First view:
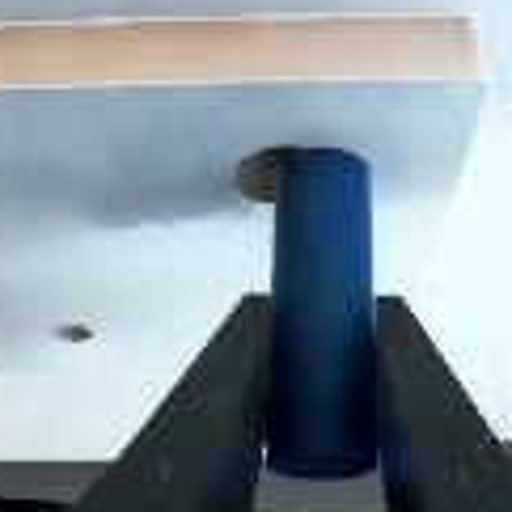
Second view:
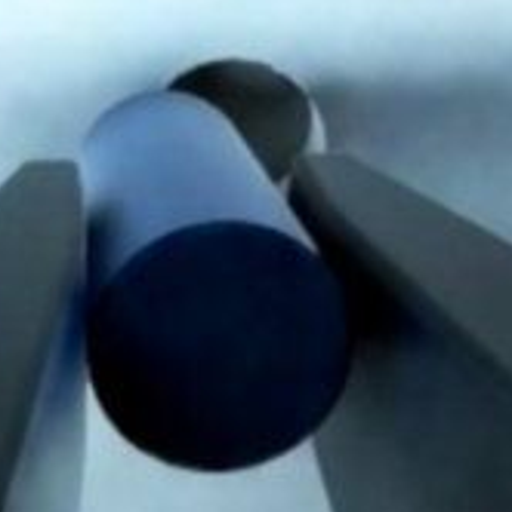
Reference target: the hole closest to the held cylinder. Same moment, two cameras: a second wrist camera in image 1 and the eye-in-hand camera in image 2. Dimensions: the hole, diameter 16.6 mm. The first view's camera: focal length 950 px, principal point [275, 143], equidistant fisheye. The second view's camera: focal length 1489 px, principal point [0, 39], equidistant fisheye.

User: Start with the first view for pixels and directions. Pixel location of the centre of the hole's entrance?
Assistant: [283, 176]

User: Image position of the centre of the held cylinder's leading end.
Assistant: [322, 172]

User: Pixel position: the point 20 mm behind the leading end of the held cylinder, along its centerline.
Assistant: [322, 283]

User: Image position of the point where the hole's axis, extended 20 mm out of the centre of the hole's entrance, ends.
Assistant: [291, 283]

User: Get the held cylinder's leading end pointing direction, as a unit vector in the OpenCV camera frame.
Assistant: [0.03, -0.83, 0.56]

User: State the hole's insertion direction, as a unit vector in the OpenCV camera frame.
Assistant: [-0.06, -0.80, 0.59]

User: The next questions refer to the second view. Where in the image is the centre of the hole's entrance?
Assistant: [232, 151]

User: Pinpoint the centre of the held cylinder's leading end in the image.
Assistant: [161, 175]

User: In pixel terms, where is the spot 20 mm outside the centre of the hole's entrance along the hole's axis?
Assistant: [241, 211]

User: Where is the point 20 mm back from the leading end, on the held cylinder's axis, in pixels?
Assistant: [180, 230]

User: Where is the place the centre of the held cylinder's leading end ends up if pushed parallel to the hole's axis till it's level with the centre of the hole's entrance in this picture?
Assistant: [161, 172]

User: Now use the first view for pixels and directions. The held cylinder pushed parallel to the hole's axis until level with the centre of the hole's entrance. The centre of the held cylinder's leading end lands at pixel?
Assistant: [321, 166]

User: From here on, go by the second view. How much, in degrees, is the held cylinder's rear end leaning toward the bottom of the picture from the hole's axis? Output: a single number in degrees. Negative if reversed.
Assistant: -2

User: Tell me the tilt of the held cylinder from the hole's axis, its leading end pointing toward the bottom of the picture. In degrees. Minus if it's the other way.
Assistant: +2

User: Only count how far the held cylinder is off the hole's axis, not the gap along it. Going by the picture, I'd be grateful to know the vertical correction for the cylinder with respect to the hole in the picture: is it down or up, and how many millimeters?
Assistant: Up, 2.1 mm

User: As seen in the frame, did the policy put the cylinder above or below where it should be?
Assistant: Below

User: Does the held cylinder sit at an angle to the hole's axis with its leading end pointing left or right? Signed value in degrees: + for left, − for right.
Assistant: +5

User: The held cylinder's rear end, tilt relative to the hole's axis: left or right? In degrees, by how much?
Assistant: Right, 5°
